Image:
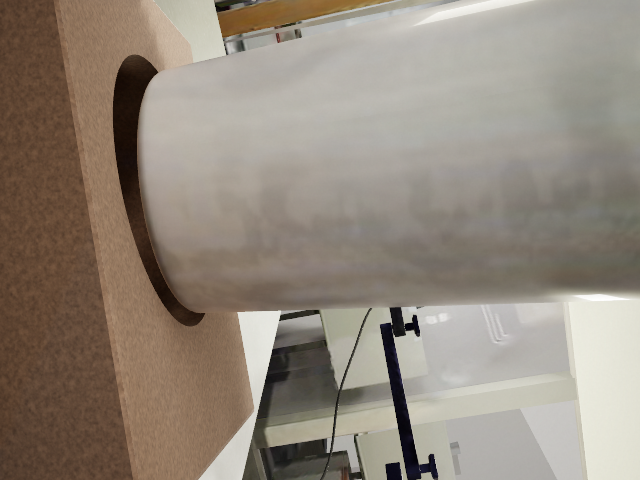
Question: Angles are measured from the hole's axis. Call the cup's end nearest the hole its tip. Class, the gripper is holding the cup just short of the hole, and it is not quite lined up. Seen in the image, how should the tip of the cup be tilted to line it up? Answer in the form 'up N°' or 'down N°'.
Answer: down 4°
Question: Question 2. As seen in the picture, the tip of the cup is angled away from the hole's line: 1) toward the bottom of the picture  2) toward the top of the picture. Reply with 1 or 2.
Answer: 2
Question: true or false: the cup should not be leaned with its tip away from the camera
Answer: true
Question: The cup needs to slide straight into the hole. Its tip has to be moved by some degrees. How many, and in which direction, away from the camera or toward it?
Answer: 2 degrees, toward the camera.
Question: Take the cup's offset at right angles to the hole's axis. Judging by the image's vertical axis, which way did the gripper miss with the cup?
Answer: Down
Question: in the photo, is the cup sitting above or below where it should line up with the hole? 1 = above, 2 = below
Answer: 2
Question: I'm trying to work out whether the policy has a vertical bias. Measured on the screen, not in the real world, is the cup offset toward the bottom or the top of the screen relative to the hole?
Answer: Bottom
